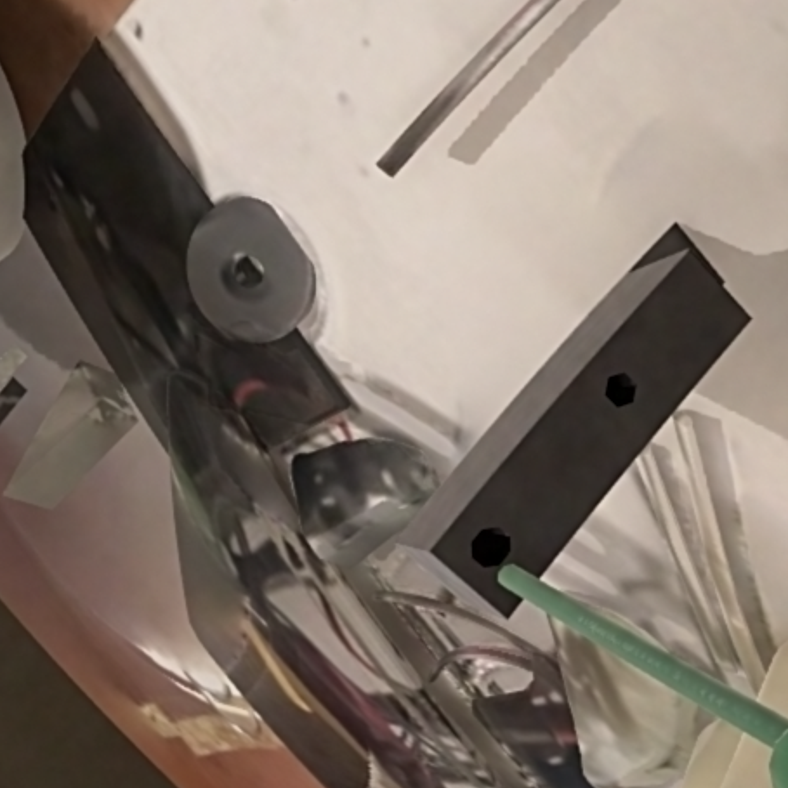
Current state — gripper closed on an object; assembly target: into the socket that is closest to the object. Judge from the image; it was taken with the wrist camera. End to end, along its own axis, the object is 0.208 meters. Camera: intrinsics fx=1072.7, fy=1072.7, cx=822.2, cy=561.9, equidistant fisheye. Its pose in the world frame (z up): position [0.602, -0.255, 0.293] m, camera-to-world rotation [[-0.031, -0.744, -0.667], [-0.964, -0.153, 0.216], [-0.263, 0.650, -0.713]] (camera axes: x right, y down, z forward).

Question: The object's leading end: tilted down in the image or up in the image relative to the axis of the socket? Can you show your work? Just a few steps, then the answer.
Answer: Leading end at (508, 574)
50 mm back along its center line: (589, 625)
If it were straight, that would be at (591, 595)
The difference has a component of 29.7 px down in the image
At about 5.5 px/mm, that's 29.7 / 5.5 = 5.4 mm
Its tail end leans asin(5.4 / 50) = 6° that way, so its leading end points up in the image
Final answer: up

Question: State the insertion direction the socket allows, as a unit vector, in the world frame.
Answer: [-0.48, 0.73, -0.48]

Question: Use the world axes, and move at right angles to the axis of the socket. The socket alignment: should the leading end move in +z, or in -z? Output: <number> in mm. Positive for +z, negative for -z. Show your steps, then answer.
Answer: Move down in the image ≈ -5.4 mm, along [-0.68, 0.03, 0.73]
Move away from the camera ≈ -1.0 mm, along [-0.55, -0.68, -0.48]
z: -5.4 × 0.73 + -1.0 × -0.48 = -3.5 mm
Final answer: -3.5

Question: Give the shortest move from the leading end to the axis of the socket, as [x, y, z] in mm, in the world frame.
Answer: [4.2, 0.5, -3.5]

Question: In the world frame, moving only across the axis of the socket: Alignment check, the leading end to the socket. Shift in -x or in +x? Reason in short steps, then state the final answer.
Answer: Move down in the image ≈ -5.4 mm, along [-0.68, 0.03, 0.73]
Move away from the camera ≈ -1.0 mm, along [-0.55, -0.68, -0.48]
x: -5.4 × -0.68 + -1.0 × -0.55 = 4.2 mm
Final answer: +x

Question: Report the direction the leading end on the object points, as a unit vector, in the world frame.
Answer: [-0.39, 0.74, -0.55]
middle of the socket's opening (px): (491, 546)
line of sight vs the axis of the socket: 17°
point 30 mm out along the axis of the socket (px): (532, 554)
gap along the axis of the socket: 14.3 mm
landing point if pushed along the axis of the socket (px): (490, 570)
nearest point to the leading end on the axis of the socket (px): (509, 550)
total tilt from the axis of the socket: 6°
